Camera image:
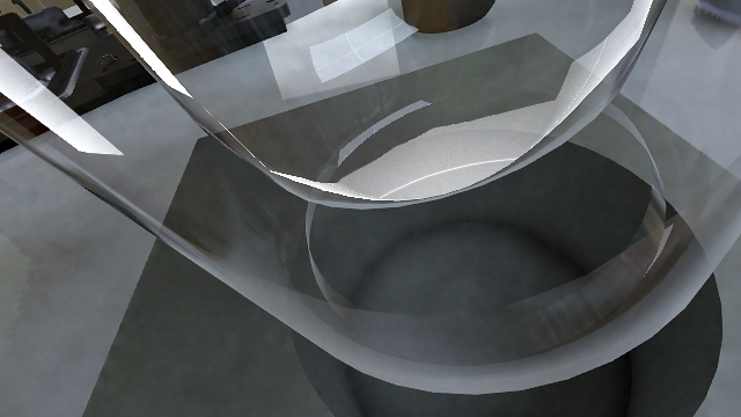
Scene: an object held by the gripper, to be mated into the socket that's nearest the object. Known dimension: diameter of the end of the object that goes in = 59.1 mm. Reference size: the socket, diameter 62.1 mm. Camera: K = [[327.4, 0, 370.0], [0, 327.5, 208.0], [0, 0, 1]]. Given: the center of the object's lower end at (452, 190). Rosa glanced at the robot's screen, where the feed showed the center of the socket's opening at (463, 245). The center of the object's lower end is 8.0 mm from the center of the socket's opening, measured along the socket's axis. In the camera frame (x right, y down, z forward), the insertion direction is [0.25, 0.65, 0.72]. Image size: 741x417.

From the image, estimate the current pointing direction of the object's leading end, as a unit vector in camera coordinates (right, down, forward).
[0.37, 0.62, 0.69]

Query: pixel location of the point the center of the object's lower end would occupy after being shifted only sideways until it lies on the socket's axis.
(461, 214)

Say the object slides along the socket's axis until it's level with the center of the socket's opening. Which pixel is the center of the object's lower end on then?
(455, 221)

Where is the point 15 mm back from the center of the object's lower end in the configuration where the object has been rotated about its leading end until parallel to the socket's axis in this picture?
(443, 107)

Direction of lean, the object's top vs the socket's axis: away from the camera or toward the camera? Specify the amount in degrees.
Toward, 1 degree

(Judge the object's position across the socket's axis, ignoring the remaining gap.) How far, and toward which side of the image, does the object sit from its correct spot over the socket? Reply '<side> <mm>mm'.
left 0.9mm

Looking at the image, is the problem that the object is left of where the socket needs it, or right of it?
It's left of it.

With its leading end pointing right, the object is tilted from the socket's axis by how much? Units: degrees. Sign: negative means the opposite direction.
7

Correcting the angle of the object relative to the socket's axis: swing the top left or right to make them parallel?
Right

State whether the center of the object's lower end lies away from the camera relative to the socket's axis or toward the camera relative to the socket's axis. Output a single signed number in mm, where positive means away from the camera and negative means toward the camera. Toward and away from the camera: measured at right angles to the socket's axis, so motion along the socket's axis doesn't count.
5.2

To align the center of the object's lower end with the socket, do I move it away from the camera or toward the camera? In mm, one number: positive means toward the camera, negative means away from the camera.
5.2

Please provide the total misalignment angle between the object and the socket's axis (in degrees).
7 degrees
